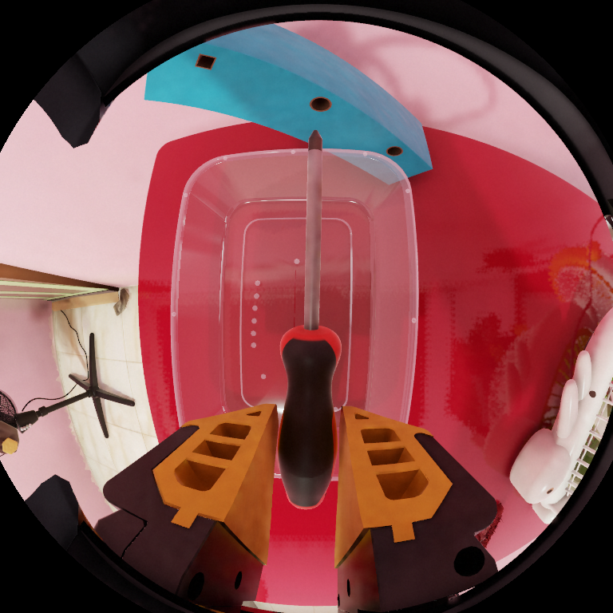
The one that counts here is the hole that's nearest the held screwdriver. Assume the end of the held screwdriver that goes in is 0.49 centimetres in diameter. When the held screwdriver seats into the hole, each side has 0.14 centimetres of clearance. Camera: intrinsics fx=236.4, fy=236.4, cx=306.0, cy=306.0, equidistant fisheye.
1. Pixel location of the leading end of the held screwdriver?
(315, 130)

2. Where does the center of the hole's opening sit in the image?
(320, 104)

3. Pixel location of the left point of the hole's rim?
(311, 104)

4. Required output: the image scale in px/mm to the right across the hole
2.4

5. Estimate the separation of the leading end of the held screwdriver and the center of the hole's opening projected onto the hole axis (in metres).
0.0228

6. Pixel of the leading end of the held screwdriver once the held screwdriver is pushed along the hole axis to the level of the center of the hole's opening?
(315, 93)

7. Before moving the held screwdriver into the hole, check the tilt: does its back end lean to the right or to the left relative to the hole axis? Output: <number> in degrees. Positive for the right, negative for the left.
0

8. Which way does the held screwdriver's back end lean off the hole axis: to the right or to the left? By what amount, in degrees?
0 degrees

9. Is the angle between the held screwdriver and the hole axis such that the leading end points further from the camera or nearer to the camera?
Nearer

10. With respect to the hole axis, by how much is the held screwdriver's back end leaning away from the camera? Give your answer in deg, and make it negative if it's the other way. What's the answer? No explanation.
+10

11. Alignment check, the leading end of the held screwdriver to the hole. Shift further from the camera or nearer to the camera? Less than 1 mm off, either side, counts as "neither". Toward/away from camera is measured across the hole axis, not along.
Further

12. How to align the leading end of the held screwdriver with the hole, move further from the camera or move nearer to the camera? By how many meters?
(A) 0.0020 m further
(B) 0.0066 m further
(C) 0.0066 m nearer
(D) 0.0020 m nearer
B
